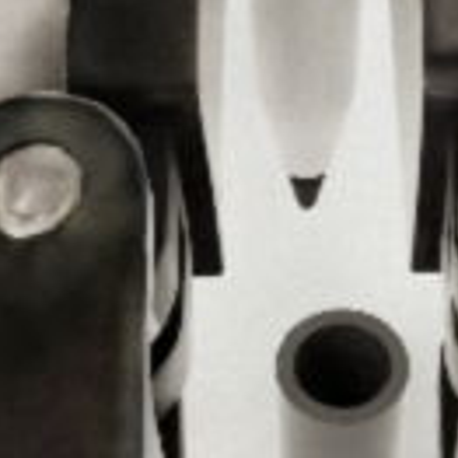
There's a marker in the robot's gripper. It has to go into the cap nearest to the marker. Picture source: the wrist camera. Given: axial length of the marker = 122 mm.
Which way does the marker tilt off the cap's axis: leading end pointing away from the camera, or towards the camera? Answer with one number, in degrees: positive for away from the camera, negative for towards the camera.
1
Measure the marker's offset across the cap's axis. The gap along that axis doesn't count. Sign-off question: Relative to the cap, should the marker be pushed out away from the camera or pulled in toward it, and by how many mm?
Out away from the camera, 2 mm
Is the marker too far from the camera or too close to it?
Too close to the camera, by 2 mm.
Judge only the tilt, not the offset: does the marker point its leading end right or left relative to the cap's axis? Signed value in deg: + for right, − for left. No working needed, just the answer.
1
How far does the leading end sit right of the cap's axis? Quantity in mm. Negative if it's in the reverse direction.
-3
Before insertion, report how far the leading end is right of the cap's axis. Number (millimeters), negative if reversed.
-3
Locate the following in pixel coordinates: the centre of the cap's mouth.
(342, 365)
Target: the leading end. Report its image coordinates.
(307, 205)
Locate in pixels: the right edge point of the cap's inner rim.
(391, 366)
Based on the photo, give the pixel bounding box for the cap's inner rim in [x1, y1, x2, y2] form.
[293, 323, 391, 408]
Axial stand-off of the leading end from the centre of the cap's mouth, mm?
28 mm
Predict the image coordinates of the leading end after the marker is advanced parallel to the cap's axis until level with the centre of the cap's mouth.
(306, 384)
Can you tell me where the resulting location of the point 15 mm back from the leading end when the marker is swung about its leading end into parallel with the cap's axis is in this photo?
(307, 91)
